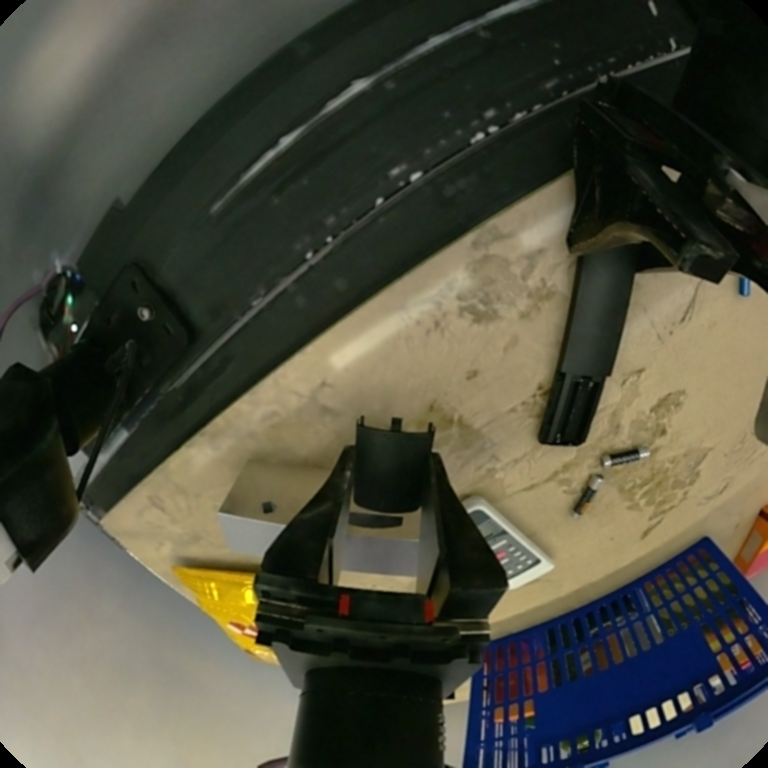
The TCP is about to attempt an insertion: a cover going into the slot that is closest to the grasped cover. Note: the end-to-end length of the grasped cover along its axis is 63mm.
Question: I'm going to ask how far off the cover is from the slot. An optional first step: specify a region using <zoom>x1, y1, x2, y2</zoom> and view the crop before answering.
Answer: <zoom>270, 360, 520, 610</zoom>
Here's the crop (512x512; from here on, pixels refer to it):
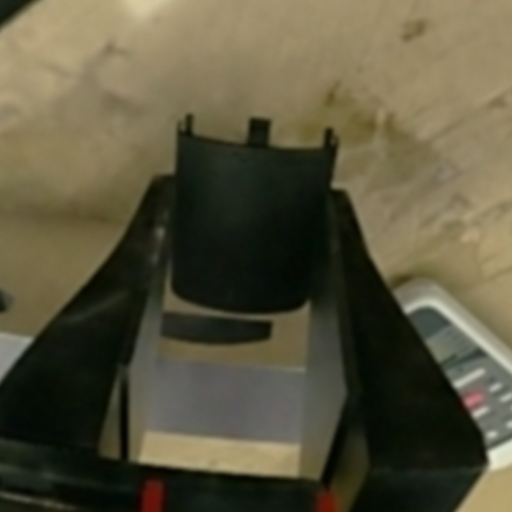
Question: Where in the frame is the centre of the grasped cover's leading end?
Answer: (237, 306)
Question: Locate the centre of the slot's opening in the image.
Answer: (202, 329)
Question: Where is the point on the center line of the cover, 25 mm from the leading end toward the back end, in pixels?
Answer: (245, 239)
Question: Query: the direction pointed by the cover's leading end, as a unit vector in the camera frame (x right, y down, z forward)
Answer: [-0.08, 0.89, 0.45]
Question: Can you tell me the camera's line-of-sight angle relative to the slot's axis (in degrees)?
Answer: 43
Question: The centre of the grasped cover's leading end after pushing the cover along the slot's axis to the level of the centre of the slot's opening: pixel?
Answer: (233, 354)
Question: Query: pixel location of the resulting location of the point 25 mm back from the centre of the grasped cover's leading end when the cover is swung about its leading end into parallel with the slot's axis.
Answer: (244, 238)
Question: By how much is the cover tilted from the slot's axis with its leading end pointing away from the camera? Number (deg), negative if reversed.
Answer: 1
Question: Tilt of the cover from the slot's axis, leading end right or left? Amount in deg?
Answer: 1° left
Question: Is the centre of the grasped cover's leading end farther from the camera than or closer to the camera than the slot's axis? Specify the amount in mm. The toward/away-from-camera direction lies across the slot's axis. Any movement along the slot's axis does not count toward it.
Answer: 9.1 mm closer
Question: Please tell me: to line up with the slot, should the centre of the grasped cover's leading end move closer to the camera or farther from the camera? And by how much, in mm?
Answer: 9.1 mm farther
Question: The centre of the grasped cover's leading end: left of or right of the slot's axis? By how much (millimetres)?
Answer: 9.5 mm right
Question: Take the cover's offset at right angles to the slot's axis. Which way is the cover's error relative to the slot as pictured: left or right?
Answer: Right
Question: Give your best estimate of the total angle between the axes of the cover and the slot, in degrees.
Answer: 1
